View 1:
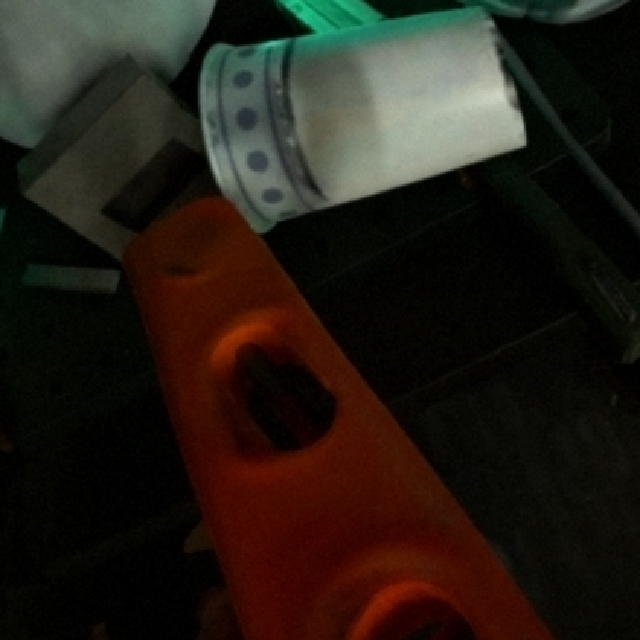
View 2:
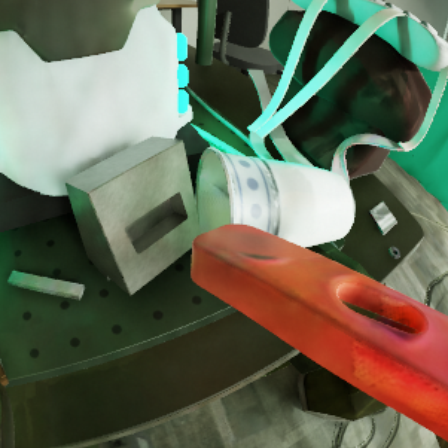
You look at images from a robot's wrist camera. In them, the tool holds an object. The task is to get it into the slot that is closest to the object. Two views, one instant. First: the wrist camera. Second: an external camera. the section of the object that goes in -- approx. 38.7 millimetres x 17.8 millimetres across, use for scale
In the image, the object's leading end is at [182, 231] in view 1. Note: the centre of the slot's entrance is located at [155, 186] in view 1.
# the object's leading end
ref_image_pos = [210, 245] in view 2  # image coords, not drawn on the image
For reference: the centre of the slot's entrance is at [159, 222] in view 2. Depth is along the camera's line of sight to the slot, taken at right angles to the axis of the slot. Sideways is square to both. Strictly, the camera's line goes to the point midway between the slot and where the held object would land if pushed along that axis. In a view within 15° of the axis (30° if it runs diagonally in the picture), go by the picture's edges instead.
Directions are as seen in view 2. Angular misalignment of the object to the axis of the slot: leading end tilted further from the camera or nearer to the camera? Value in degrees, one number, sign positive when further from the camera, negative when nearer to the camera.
0
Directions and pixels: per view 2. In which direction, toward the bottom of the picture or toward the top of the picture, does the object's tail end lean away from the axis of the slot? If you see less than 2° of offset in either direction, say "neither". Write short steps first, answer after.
Leading end at [210, 245]
50 mm back along its center line: [311, 298]
If it were straight, that would be at [312, 295]
The difference has a component of 3.6 px toward the bottom of the picture
At about 2.85 px/mm, that's 3.6 / 2.85 = 1.3 mm
Its tail end leans asin(1.3 / 50) = 1° that way, so its leading end points toward the top of the picture
Final answer: neither
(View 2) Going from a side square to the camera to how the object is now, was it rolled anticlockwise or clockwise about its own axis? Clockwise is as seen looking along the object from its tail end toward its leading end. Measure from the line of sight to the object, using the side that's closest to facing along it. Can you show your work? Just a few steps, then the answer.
Across its leading end, its midline runs from [208, 262] to [213, 227]
Square to the camera, that would run from [201, 263] to [219, 227]
So it's rolled about 33° anticlockwise
Final answer: anticlockwise
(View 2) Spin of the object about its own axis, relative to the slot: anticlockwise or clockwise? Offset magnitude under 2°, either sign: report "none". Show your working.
Across its leading end, its midline runs from [208, 262] to [213, 227]
Matched to the slot, that would run from [212, 260] to [208, 230]
So it's rolled about 19° clockwise
Final answer: clockwise
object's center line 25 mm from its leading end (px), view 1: [205, 276]
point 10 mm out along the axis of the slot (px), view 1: [162, 198]
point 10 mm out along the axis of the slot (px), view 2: [172, 228]
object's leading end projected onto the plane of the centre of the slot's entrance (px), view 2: [159, 221]
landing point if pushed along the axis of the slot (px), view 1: [156, 184]
